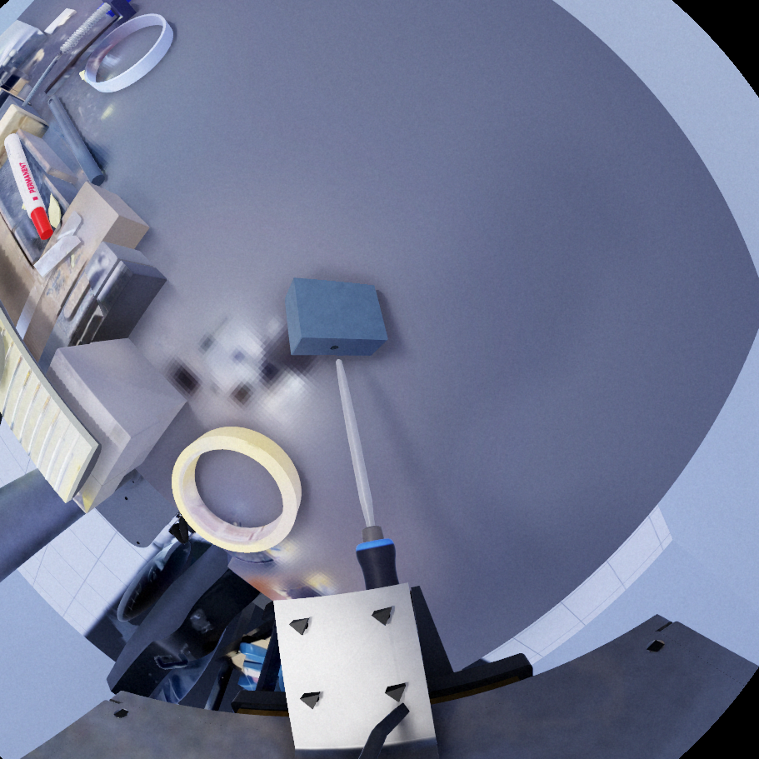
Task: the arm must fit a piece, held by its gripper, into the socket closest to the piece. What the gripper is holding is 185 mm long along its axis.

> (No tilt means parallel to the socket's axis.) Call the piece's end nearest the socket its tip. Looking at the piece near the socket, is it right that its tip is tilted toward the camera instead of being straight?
No
